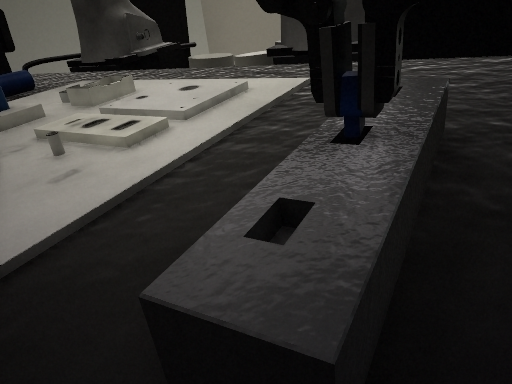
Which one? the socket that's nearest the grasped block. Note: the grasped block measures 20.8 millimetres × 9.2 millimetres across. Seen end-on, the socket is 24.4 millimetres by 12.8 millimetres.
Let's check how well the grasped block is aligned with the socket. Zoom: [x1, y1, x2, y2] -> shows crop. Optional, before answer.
[290, 50, 410, 170]
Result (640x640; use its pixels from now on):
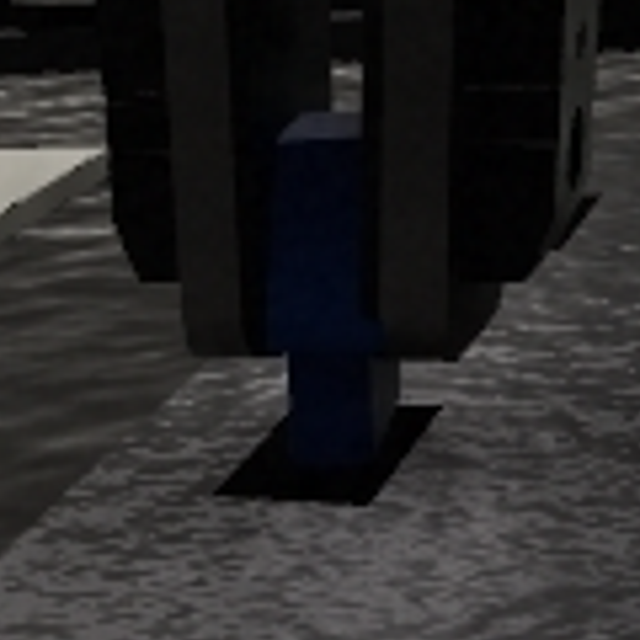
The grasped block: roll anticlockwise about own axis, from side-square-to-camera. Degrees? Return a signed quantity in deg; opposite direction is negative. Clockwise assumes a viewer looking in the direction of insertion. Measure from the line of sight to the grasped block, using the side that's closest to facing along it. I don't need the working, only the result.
-9
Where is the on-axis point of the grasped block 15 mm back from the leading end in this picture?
[344, 254]
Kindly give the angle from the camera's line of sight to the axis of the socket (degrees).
70
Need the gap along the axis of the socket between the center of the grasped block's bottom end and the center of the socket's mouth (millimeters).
1
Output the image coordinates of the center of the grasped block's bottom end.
[348, 428]
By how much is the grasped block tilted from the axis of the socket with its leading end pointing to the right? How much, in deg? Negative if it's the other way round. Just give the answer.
+1
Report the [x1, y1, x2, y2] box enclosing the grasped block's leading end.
[290, 393, 401, 467]
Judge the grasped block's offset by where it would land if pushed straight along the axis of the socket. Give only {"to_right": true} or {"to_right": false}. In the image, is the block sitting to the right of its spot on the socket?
{"to_right": true}
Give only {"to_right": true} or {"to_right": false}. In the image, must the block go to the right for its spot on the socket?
{"to_right": false}
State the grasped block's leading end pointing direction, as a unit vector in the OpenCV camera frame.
[0.14, 0.88, 0.46]
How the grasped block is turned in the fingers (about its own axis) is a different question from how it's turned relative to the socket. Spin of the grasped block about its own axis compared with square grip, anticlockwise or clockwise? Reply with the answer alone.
Anticlockwise
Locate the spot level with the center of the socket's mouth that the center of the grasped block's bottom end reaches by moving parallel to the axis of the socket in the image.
[348, 435]
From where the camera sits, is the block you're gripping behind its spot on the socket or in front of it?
Behind
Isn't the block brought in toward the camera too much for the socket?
No
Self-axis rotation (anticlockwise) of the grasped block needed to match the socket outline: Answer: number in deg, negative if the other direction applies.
-7
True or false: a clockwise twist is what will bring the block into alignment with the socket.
True
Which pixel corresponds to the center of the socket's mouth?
[331, 449]
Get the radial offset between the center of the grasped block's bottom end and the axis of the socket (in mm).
4
